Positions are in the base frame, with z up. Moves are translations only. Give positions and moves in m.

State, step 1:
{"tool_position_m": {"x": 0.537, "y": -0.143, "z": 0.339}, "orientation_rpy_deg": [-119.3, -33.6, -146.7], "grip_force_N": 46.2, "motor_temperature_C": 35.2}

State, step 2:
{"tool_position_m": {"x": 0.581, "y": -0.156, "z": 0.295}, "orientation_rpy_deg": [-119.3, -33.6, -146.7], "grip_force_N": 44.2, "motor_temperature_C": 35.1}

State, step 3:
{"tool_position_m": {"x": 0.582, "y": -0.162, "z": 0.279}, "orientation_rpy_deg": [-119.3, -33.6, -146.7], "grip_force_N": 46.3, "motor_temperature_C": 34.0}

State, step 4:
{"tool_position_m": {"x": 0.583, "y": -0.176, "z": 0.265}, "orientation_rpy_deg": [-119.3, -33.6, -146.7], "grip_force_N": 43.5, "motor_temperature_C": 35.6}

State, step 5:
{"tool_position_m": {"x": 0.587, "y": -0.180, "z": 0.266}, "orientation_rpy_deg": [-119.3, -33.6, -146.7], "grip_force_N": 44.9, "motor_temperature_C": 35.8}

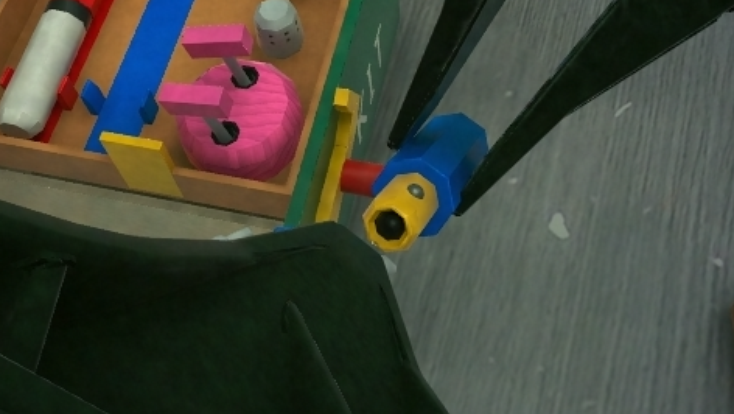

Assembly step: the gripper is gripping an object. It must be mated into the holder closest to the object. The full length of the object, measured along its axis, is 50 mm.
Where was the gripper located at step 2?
{"x": 0.581, "y": -0.156, "z": 0.295}
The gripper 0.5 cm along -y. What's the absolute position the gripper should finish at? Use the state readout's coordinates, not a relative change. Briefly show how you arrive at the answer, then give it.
Now at {"x": 0.587, "y": -0.180, "z": 0.266}
Move by {"x": 0.000, "y": -0.005, "z": 0.000}
x: 0.587 + 0.000 = 0.587
y: -0.180 - 0.005 = -0.185
z: 0.266 + 0.000 = 0.266
Final answer: {"x": 0.587, "y": -0.185, "z": 0.266}
